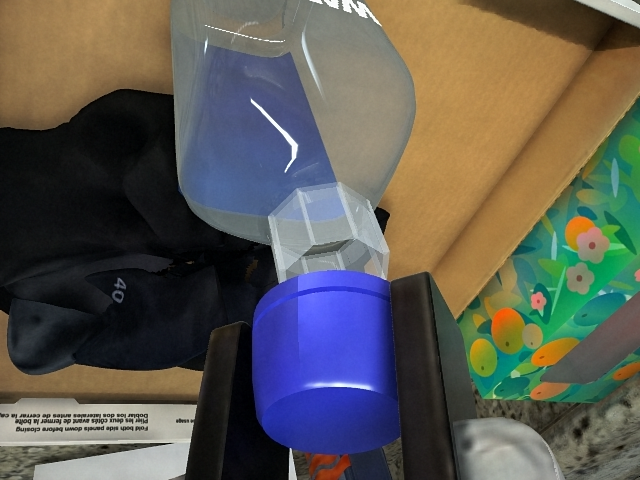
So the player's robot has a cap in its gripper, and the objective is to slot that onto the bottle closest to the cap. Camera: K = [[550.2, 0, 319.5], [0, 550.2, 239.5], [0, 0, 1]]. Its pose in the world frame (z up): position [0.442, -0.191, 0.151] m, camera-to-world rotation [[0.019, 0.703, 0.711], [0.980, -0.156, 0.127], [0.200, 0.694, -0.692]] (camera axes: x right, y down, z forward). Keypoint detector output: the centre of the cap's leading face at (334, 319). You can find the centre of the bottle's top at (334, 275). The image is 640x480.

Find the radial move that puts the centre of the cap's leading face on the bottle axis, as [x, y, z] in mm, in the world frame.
[3.8, 3.3, 0.0]
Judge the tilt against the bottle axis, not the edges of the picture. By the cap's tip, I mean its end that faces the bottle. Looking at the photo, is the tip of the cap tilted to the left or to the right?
To the right.
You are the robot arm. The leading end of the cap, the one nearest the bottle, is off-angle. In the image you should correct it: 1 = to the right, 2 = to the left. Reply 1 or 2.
2
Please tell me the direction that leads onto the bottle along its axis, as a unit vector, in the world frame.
[0.00, 0.00, -1.00]
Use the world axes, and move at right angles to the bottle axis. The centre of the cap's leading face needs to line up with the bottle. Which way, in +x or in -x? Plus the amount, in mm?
4 mm +x
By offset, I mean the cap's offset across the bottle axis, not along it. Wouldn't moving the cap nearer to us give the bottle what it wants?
No
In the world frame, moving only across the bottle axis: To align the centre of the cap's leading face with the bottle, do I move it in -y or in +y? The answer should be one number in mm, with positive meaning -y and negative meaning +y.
-3
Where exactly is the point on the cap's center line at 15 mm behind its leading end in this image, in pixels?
(335, 388)
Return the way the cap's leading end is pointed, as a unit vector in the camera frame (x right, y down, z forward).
[0.00, -0.72, 0.69]
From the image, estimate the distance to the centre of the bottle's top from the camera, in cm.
12.1 cm
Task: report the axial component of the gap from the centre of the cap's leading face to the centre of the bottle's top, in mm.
14
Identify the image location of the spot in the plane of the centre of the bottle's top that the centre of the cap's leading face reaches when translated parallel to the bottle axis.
(319, 266)
